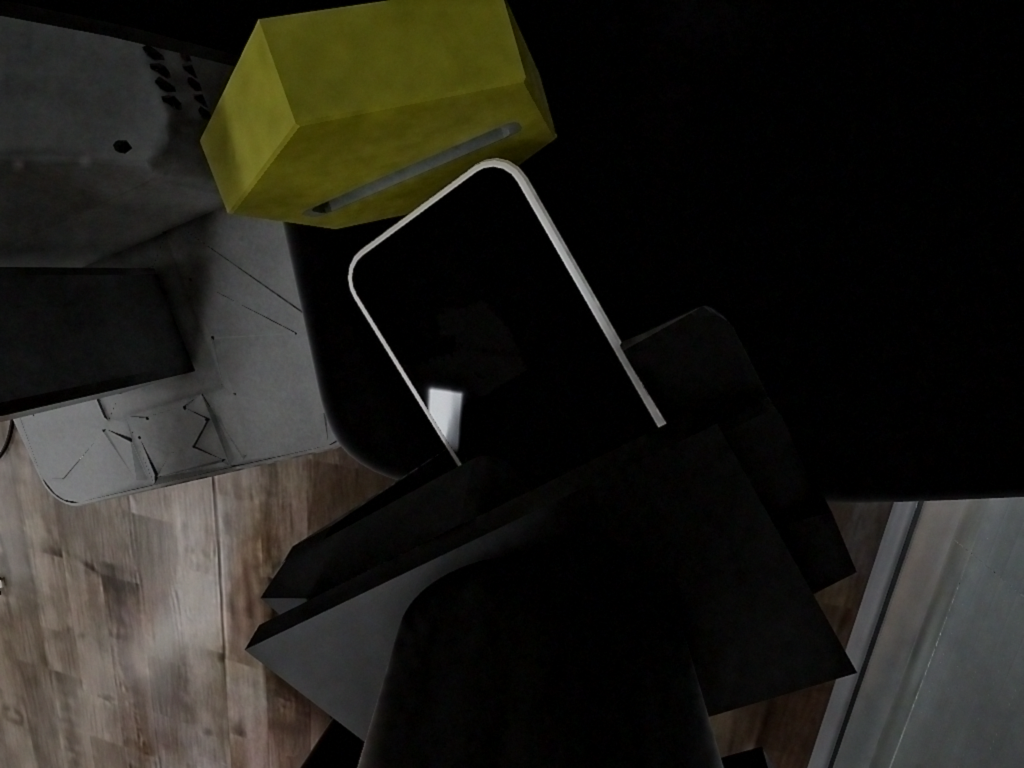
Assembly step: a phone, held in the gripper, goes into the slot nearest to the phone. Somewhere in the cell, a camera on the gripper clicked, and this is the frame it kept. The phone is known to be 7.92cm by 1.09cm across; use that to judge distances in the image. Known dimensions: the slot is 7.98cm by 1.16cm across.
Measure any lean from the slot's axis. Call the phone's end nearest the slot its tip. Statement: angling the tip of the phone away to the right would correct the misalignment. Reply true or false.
true
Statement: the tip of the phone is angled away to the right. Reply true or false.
false
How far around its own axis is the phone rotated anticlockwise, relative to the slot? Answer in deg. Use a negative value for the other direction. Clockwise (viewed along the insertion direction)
-1
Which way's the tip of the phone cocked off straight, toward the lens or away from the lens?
Away
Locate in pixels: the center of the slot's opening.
(406, 173)
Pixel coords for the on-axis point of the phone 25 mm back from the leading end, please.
(453, 269)
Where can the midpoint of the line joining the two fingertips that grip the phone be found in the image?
(540, 411)
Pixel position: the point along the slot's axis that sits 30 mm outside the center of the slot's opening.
(433, 255)
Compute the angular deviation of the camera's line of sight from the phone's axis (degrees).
73
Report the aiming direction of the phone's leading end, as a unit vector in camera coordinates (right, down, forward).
[-0.51, -0.86, -0.08]
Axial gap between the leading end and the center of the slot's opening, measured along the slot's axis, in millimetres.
13.0 mm
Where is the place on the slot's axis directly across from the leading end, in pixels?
(418, 209)
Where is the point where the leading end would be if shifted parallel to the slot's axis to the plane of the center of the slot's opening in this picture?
(406, 174)
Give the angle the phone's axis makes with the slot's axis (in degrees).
14
